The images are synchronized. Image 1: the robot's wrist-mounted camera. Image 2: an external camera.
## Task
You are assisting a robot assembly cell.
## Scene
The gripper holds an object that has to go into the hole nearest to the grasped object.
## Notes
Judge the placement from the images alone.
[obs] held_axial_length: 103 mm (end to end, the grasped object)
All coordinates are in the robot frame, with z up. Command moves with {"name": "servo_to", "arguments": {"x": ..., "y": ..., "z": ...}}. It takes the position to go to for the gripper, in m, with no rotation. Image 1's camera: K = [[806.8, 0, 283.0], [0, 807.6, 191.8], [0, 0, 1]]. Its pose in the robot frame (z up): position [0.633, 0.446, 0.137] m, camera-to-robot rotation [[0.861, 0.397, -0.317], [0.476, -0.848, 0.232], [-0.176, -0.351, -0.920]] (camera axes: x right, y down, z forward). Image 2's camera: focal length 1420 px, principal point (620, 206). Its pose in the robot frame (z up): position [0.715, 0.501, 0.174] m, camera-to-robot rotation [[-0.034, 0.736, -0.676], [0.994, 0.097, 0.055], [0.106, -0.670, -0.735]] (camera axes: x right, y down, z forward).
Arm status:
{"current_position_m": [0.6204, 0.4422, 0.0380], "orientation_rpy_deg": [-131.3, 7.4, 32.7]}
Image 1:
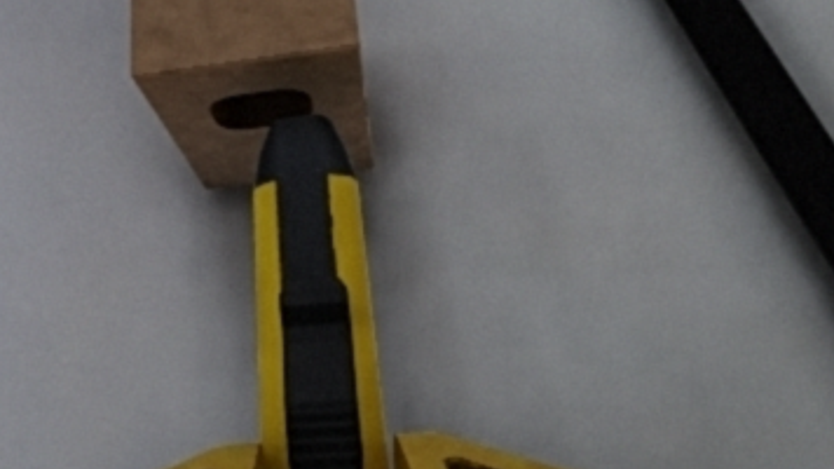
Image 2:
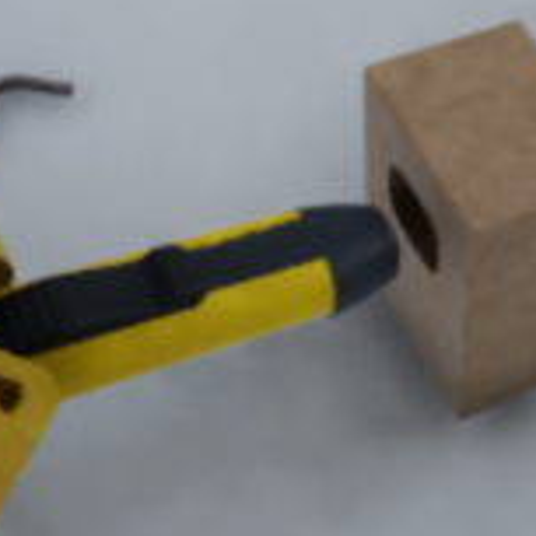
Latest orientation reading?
[-131.3, 7.4, 32.7]
